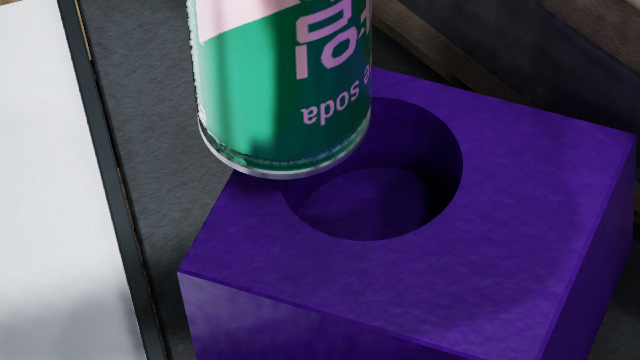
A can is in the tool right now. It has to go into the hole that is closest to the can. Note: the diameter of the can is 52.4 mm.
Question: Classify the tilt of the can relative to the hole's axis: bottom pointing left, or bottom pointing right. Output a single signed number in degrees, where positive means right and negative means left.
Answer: -4.0
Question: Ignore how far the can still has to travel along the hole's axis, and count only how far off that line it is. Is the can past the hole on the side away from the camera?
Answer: Yes
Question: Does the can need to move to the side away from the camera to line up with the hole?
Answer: No
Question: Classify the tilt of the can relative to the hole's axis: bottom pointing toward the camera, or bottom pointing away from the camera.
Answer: Toward
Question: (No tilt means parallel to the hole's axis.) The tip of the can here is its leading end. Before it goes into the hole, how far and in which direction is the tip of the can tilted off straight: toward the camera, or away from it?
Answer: 1.8° toward the camera
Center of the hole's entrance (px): [370, 167]
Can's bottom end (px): [284, 115]
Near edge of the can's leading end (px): [292, 180]
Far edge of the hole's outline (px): [360, 98]
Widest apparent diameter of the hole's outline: 186 px
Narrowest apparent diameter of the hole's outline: 143 px
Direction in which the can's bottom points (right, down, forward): [0.02, 0.66, 0.75]
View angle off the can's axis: 42.9 degrees
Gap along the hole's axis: 10.9 mm
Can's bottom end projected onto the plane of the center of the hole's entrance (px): [287, 138]
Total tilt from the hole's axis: 4.4 degrees
